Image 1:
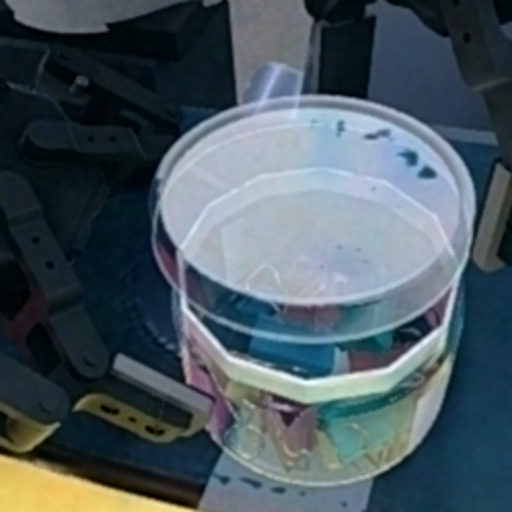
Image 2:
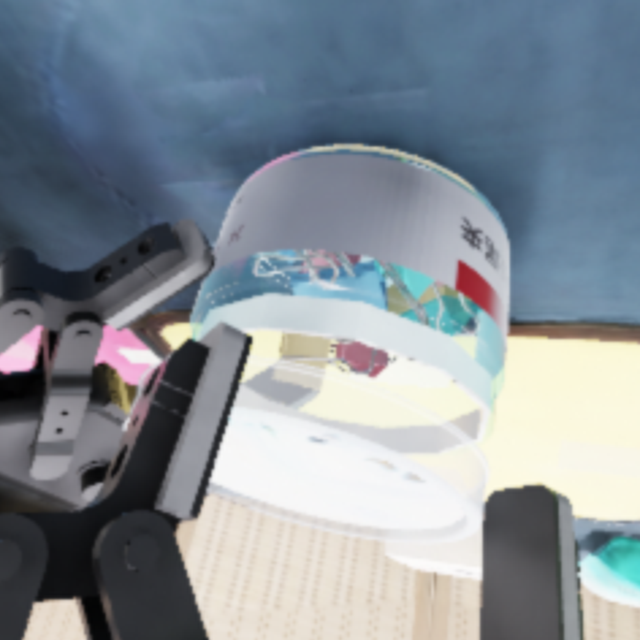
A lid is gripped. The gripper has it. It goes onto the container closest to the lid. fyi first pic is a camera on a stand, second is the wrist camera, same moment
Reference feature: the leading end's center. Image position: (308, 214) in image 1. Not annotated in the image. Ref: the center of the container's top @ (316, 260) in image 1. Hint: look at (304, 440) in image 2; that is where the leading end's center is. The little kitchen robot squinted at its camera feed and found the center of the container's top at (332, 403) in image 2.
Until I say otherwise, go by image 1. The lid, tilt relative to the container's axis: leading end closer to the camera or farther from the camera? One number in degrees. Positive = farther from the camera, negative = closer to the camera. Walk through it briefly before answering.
If it were straight, the lid would be seen about 45° from end-on
It's seen about 47° from end-on
Its back end leans 47 - 45 = 2° farther from the camera, so its leading end points closer to the camera
Final answer: -2
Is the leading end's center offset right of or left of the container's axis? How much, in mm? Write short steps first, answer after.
Leading end at (308, 214), container at (316, 260)
Gap along the axis ≈ 14.9 mm
Pushed straight on, it lands at (308, 245)
Its miss has a component of 8.7 px left
Scale that way ≈ 2.94 px/mm
Offset = 8.7 / 2.94 = 3.0 mm
Final answer: left, 3.0 mm
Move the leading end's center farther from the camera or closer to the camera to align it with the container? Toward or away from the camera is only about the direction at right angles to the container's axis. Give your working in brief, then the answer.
Image 1: leading end at (308, 214), container at (316, 260)
Image 2: leading end at (304, 440), container at (332, 403)
Let g be the gap along the axis, d the offset away from image 1's camera, and s the offset to the right in image 1
s ≈ -3.0 mm
In image 1 it looks 14.8 mm out along the axis: 0.66 g + 0.75 d + 0.01 s = 14.8
In image 2 it looks 12.5 mm out along the axis: 0.94 g - 0.3 d - 0.17 s = 12.5
Solving: g = 14.9 mm, d = 6.7 mm
Final answer: closer
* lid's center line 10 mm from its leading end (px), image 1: (308, 191)
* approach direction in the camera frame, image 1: [0.05, 0.71, 0.70]
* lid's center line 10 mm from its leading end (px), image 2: (296, 473)
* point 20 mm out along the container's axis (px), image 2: (319, 466)
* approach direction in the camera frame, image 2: [0.23, -0.84, 0.50]
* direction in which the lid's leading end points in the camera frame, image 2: [0.26, -0.81, 0.52]
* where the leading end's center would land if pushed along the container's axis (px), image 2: (314, 394)
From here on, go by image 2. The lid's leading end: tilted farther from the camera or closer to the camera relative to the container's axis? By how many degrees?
farther, 2°
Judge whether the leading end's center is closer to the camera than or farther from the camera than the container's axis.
closer
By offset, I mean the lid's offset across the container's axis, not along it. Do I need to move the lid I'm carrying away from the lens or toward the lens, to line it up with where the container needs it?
I need to move it away from the lens.
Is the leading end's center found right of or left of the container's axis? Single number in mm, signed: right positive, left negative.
-6.0
